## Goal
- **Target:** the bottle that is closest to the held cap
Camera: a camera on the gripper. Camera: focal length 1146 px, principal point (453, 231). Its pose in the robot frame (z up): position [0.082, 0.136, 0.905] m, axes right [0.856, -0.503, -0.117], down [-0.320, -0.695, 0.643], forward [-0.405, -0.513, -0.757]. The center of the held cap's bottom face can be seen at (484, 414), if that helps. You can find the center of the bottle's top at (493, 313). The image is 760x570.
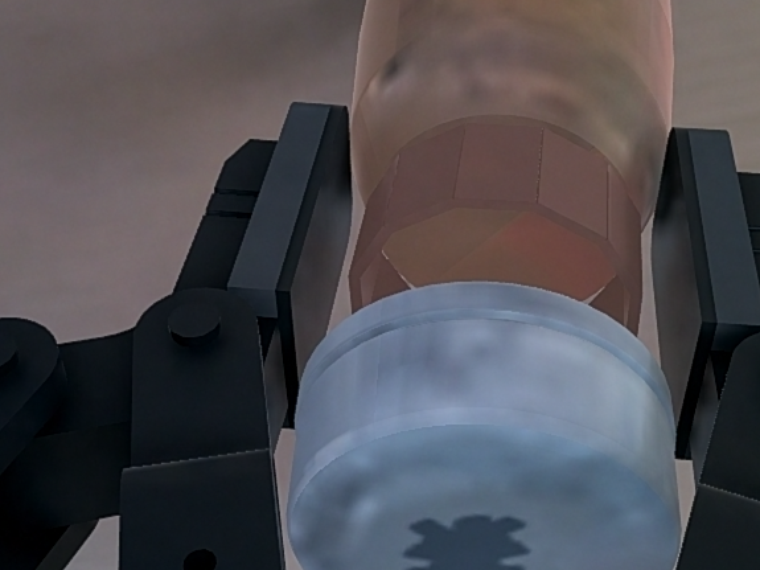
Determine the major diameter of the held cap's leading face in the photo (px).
372 px
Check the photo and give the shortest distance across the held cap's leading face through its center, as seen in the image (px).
244 px
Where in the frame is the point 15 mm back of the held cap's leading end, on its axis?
(478, 530)
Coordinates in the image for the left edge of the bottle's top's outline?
(346, 293)
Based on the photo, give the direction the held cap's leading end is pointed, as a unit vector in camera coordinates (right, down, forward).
[0.06, -0.65, 0.76]
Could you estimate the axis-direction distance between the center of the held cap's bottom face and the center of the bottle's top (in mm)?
14 mm
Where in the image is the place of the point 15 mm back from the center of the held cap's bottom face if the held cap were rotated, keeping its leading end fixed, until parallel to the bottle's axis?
(469, 529)
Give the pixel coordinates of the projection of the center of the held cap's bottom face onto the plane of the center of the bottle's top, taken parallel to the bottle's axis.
(495, 327)
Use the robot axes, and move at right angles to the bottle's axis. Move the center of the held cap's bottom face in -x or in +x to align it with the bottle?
+x
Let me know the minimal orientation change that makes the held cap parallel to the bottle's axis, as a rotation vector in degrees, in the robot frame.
[-2, -3, 0]
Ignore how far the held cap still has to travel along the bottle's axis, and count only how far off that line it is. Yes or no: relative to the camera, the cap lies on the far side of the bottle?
Yes
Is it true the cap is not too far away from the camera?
No
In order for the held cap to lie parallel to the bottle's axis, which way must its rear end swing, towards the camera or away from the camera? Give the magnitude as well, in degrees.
Towards, 0.2°
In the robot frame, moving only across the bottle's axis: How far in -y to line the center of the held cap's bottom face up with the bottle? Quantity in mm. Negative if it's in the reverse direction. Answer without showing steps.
-2
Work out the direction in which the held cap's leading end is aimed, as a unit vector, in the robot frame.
[-0.05, 0.04, -1.00]
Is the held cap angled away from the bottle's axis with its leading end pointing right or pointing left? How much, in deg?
Left, 3.5°
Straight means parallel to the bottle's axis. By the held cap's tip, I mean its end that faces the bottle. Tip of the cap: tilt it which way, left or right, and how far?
3.5° to the right
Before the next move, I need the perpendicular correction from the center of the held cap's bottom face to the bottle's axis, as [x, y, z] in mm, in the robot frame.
[0.9, 2.1, 0.0]
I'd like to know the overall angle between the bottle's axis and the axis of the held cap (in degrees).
3.5°
